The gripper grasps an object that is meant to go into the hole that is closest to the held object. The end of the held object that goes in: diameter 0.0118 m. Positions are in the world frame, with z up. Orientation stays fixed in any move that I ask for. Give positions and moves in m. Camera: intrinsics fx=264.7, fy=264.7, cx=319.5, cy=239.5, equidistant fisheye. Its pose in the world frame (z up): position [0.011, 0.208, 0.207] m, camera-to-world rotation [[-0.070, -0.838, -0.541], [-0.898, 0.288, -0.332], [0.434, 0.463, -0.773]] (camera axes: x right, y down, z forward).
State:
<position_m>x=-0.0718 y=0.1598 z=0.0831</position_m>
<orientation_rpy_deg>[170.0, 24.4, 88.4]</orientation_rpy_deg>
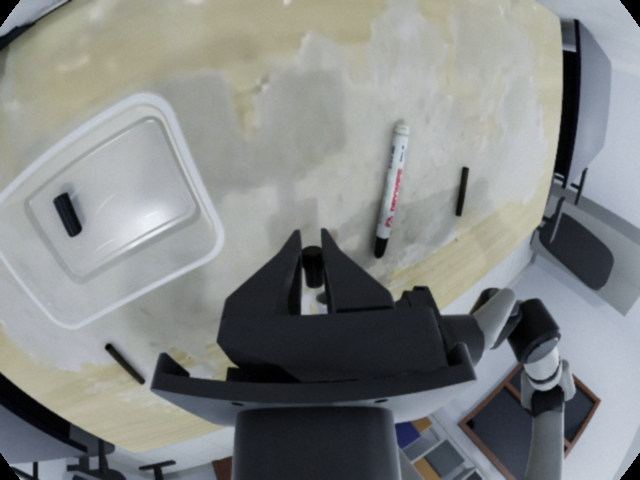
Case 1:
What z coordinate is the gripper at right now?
0.0831 m

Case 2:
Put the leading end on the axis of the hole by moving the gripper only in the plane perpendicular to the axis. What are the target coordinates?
x=-0.0718 y=0.1518 z=0.0804
